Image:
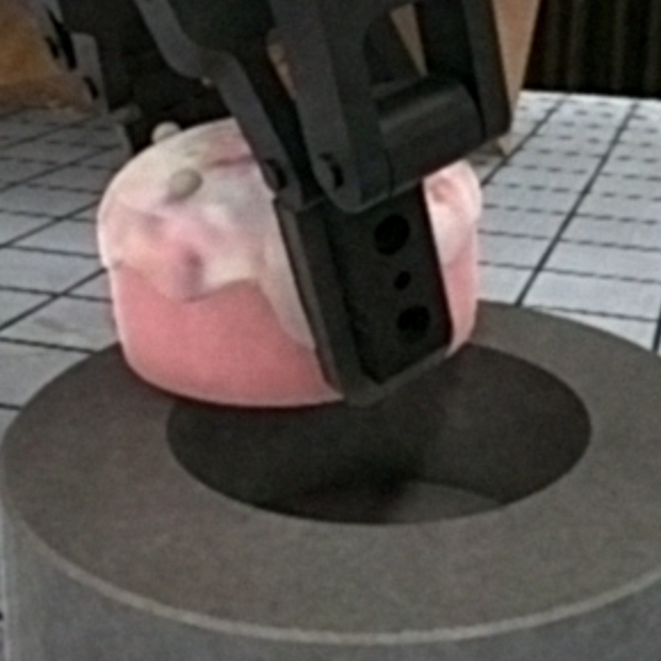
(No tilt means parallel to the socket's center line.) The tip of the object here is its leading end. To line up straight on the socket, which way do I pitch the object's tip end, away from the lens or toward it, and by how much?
Toward the lens, 2°
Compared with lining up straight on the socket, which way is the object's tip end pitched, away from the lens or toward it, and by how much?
Away from the lens, 2°
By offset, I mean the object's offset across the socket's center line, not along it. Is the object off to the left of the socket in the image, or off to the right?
It's off to the left.
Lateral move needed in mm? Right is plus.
13.8 mm
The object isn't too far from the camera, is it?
Yes, it is.
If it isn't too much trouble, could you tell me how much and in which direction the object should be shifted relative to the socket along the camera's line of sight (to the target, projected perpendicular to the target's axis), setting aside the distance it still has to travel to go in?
28.1 mm toward the camera
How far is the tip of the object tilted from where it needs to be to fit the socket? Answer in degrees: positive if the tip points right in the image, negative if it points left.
+4°
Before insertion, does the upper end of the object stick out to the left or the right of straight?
left
